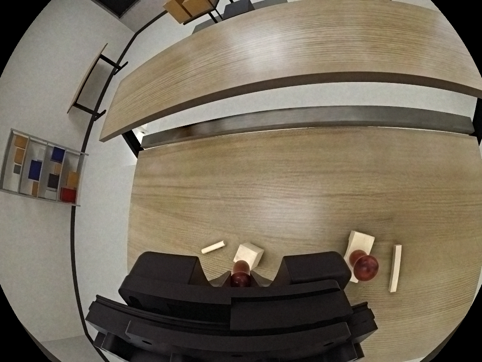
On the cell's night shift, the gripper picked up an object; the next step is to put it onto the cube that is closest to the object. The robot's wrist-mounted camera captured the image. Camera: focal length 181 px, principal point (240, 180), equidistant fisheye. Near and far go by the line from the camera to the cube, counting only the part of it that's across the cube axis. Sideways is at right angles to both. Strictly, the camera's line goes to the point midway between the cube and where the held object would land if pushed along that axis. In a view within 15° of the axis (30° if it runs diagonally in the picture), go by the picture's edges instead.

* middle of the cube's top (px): (244, 257)
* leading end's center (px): (241, 267)
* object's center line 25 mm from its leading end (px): (241, 271)
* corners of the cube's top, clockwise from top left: (239, 244), (257, 253), (249, 271), (232, 261)
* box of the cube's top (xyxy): [232, 244, 257, 271]
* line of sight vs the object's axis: 12°
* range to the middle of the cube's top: 26.0 cm
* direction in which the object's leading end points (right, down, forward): [0.01, 0.26, 0.97]
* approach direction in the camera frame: [0.42, 0.19, 0.89]
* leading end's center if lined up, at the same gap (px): (232, 263)
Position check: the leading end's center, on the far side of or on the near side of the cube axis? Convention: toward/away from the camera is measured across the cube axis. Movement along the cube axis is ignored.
near side
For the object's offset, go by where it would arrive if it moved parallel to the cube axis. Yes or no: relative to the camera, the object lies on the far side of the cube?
No
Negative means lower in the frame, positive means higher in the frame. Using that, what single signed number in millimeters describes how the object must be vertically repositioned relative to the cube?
+8.8 mm
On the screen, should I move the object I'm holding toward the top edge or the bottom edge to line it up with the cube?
top
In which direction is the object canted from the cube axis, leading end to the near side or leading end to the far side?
far side
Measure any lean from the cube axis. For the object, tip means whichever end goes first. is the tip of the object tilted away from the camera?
yes
